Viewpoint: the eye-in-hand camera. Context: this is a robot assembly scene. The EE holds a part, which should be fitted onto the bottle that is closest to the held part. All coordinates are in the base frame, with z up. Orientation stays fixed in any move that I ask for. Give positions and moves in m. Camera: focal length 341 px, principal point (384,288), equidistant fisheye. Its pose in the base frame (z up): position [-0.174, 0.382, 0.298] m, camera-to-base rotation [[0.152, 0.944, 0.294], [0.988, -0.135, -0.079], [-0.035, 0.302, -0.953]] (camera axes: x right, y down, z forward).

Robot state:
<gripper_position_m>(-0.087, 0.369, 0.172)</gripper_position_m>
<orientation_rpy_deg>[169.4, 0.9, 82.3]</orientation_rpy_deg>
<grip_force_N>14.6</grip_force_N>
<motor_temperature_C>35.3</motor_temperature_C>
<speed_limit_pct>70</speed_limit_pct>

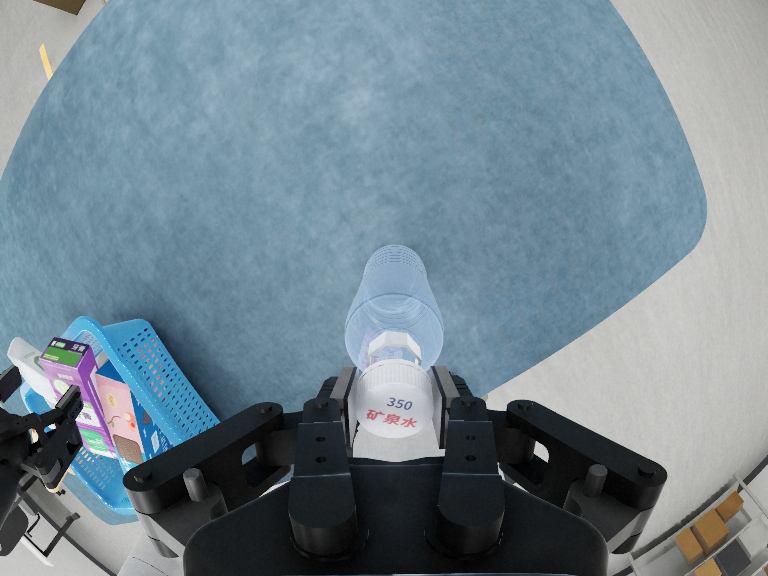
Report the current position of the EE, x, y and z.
(-0.087, 0.369, 0.172)
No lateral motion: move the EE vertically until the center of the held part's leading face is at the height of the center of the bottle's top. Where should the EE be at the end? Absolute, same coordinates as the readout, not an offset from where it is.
(-0.087, 0.369, 0.158)
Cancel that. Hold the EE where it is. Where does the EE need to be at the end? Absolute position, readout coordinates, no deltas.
(-0.087, 0.369, 0.172)
